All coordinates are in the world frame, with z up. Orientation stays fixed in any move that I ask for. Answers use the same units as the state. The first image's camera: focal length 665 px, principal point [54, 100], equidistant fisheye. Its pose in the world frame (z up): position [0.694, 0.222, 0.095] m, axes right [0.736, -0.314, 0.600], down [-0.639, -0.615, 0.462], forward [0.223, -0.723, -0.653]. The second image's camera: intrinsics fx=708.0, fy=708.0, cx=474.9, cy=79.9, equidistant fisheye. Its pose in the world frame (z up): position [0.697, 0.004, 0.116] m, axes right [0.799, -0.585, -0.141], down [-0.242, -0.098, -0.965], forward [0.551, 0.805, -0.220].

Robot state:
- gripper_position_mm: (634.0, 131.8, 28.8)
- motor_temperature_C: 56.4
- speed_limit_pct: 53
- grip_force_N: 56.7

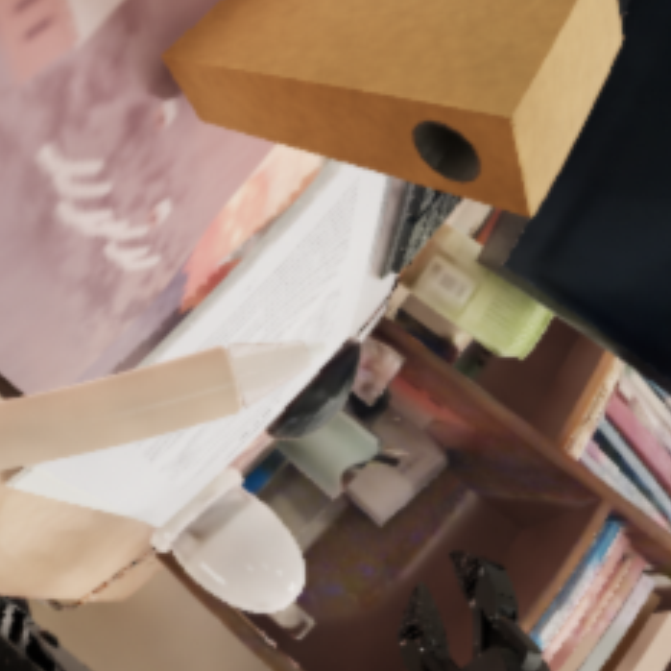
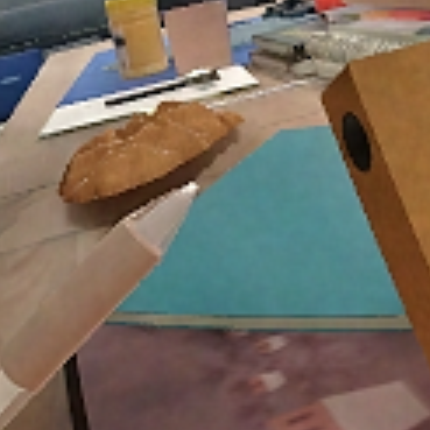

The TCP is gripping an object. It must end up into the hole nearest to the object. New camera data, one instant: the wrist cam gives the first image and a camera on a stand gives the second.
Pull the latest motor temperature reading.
56.4 C

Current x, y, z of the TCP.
(634.0, 131.8, 28.8)

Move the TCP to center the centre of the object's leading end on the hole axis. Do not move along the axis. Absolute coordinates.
(634.0, 136.3, 25.7)
